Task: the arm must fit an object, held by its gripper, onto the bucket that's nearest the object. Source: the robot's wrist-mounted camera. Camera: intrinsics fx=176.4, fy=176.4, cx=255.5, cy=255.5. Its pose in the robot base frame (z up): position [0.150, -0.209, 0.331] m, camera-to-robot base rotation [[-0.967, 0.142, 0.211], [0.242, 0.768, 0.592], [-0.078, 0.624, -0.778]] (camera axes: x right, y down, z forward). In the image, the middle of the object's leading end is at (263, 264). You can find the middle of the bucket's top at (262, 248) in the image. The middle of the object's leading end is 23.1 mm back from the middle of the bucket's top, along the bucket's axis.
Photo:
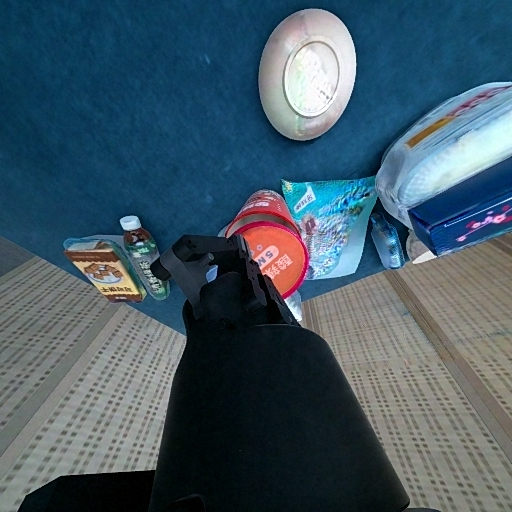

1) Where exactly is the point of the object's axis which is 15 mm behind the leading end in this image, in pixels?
(266, 269)
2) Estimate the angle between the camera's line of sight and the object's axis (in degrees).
36°
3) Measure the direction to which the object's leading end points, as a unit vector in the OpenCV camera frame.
[-0.27, -0.46, 0.85]
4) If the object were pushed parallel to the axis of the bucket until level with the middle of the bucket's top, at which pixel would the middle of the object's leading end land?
(264, 253)
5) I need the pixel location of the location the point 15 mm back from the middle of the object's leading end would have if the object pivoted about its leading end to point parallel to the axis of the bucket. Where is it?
(262, 271)
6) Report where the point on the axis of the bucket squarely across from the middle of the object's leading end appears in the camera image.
(261, 259)
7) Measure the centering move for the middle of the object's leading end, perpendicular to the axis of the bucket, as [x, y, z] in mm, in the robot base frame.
[0.8, -8.4, 0.0]
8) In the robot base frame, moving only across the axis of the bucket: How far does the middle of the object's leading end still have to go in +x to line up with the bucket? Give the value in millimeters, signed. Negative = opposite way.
0.8
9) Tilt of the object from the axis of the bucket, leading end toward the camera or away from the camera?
Away
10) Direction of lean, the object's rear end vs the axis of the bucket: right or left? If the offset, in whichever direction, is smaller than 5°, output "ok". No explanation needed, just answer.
Right
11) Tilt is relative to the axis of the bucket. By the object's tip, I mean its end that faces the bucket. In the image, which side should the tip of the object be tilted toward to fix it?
Right
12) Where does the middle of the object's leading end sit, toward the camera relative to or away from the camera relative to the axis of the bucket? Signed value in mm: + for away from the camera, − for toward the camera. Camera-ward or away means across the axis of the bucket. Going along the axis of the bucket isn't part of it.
7.9
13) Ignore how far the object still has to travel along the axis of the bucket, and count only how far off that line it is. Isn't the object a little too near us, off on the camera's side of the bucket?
No
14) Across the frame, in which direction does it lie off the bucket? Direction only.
right
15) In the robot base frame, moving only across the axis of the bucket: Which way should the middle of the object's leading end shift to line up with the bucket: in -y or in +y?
-y
